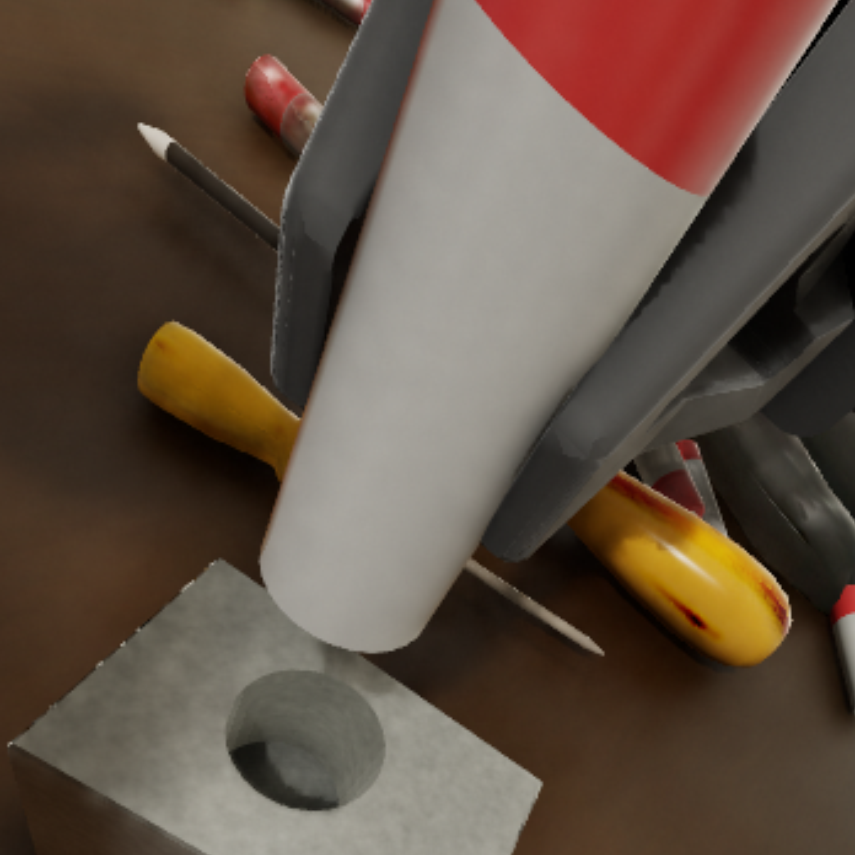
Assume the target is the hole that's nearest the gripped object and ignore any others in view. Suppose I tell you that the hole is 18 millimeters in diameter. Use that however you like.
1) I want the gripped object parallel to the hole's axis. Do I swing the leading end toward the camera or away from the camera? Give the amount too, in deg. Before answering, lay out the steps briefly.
If it were straight, the gripped object would be seen about 40° from end-on
It's seen about 45° from end-on
Its upper end leans 45 - 40 = 5° away from the camera, so its leading end points toward the camera
Answer: 5° away
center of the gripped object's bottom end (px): (347, 586)
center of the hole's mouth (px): (310, 737)
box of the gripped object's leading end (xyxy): [258, 520, 425, 657]
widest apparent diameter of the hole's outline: 163 px
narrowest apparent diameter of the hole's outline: 138 px
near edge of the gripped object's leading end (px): (315, 643)
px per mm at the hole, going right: 9.0
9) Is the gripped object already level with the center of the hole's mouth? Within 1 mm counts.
no
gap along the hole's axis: 27.2 mm
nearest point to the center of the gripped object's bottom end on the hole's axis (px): (385, 607)
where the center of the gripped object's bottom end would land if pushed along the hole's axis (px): (280, 724)
